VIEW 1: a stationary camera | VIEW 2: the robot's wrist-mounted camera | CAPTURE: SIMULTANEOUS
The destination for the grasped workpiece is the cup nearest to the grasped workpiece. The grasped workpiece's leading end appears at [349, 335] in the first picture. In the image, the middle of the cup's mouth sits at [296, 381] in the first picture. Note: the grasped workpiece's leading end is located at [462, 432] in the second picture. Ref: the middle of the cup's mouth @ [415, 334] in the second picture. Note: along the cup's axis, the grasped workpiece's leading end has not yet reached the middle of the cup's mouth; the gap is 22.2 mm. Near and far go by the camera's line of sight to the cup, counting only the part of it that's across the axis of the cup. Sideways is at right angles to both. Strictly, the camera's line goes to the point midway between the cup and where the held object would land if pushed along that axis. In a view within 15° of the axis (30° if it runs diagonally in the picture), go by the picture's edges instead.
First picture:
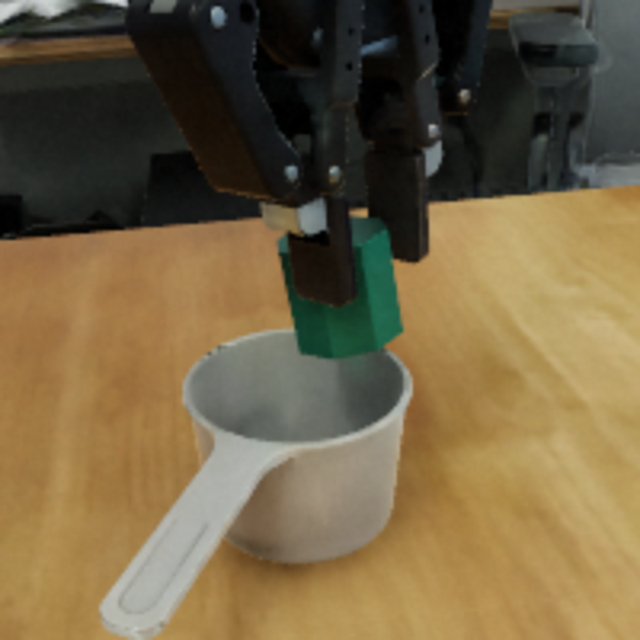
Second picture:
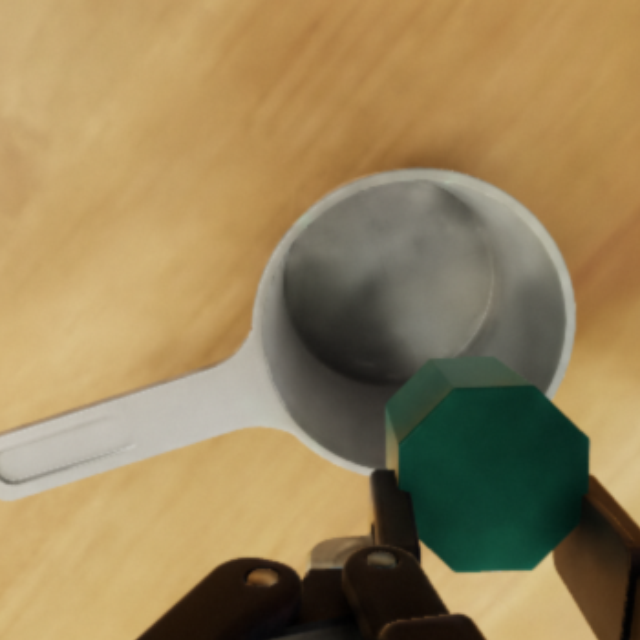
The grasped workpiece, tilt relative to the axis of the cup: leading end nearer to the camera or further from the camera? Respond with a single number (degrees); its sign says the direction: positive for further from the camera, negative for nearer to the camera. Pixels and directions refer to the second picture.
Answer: 10
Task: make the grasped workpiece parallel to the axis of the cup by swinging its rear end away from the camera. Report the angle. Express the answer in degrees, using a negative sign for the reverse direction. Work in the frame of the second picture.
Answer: 10
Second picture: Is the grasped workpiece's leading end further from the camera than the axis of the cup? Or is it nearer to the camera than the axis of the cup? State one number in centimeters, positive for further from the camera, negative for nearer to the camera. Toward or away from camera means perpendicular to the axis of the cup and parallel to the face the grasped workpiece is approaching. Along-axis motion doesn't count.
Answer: 2.04
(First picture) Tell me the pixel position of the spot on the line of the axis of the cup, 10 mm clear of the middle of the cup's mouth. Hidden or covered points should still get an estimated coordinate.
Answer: [295, 358]
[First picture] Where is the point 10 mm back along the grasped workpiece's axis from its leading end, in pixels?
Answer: [344, 309]
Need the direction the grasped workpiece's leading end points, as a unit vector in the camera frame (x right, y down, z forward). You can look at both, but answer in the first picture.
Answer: [0.19, 0.88, 0.43]
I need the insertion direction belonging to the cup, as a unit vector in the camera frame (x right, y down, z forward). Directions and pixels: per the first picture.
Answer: [0.04, 0.85, 0.52]
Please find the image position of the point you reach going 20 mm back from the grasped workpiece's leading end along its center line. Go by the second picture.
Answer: [477, 455]
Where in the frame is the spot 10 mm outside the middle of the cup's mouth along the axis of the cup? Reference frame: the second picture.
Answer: [421, 345]
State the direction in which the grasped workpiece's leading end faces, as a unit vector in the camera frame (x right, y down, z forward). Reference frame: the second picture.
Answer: [-0.02, -0.11, 0.99]
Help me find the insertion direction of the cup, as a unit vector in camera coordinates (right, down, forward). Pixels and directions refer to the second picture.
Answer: [-0.06, -0.28, 0.96]
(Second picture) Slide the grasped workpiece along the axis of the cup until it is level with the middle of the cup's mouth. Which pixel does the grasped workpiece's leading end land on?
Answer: [445, 398]
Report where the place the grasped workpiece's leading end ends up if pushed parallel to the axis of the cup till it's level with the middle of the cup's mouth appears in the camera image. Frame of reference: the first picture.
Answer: [349, 387]
